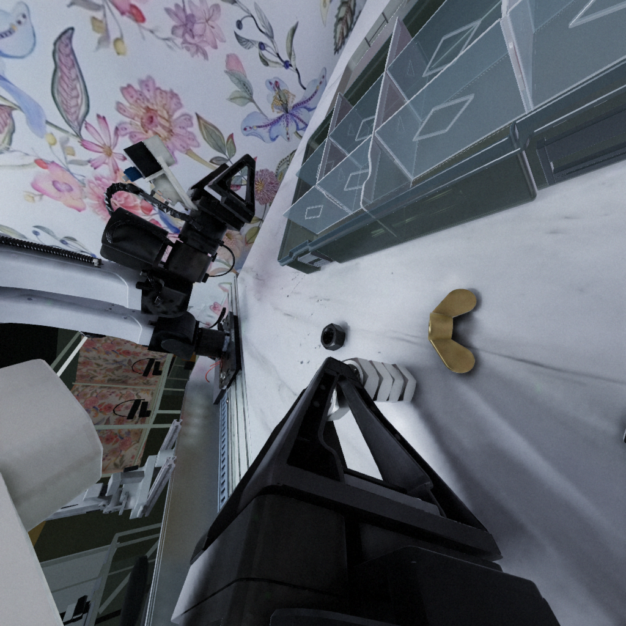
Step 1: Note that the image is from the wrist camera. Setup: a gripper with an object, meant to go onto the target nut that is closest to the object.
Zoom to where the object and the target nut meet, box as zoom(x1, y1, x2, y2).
zoom(270, 310, 410, 450)
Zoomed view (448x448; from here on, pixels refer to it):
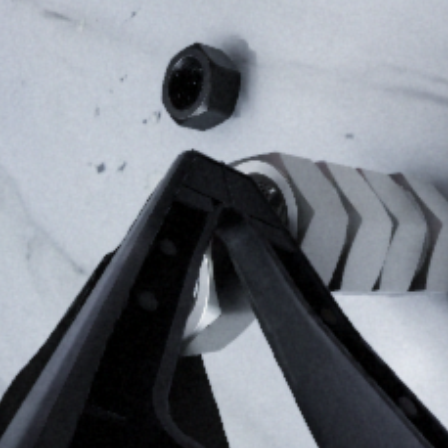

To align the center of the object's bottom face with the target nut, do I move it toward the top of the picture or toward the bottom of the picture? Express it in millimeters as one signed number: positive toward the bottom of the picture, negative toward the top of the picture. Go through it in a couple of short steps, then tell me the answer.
Leading end at (216, 269), target nut at (249, 220)
Gap along the axis ≈ 1.9 mm
Pushed straight on, it lands at (224, 269)
Its miss has a component of 52.2 px toward the bottom of the picture
Scale that way ≈ 5.74 px/mm
Offset = 52.2 / 5.74 = 9.1 mm
=> -9.1

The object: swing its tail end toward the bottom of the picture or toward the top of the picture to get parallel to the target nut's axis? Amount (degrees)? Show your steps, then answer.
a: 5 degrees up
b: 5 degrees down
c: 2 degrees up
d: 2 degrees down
Leading end at (216, 269)
10 mm back along its center line: (175, 271)
If it were straight, that would be at (175, 266)
The difference has a component of 5.7 px toward the bottom of the picture
At about 6.1 px/mm, that's 5.7 / 6.1 = 0.9 mm
Its tail end leans asin(0.9 / 10) = 5° that way, so its leading end points toward the top of the picture
=> a

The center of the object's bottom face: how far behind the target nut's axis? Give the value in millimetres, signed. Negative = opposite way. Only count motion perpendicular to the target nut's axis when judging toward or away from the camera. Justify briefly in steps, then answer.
Leading end at (216, 269), target nut at (249, 220)
Gap along the axis ≈ 1.9 mm
Pushed straight on, it lands at (224, 269)
Its miss has a component of 22.8 px away from the viewer
Scale that way ≈ 3.92 px/mm
Offset = 22.8 / 3.92 = 5.8 mm
=> 5.8
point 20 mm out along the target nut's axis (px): (165, 208)
